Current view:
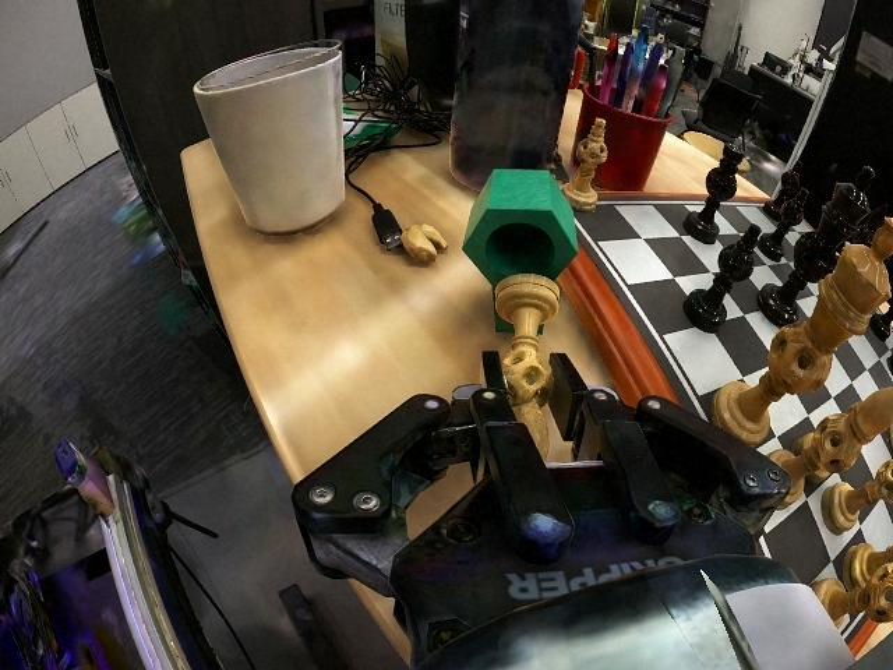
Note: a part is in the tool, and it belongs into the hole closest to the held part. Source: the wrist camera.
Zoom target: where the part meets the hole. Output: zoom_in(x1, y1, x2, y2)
zoom_in(390, 180, 690, 480)
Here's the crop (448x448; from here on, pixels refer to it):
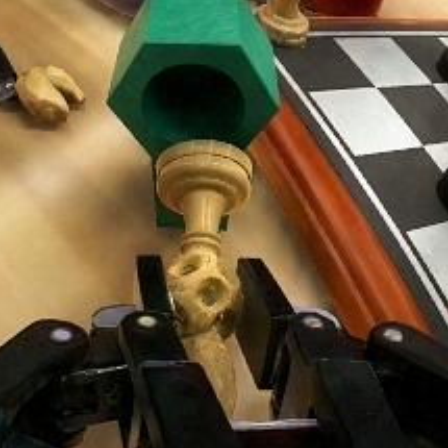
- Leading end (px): [203, 168]
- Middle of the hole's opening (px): [192, 107]
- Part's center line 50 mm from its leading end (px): [198, 318]
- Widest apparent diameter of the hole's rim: 105 px
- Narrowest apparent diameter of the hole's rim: 82 px
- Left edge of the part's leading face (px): [155, 167]
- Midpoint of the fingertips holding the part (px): [194, 283]
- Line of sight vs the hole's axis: 39°
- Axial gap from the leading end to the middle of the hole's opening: 3.7 mm
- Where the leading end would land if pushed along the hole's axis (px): [204, 160]

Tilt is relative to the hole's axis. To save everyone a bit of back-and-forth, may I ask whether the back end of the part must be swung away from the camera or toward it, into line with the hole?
Toward

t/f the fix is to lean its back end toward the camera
true

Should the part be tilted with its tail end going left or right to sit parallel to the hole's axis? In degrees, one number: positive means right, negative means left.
-2

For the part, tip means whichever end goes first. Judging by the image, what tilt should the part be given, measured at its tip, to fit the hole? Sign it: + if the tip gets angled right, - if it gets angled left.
2°

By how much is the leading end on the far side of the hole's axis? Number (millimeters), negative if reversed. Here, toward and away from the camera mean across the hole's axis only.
21.9

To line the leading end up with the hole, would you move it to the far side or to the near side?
Near side
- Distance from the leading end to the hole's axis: 22.3 mm
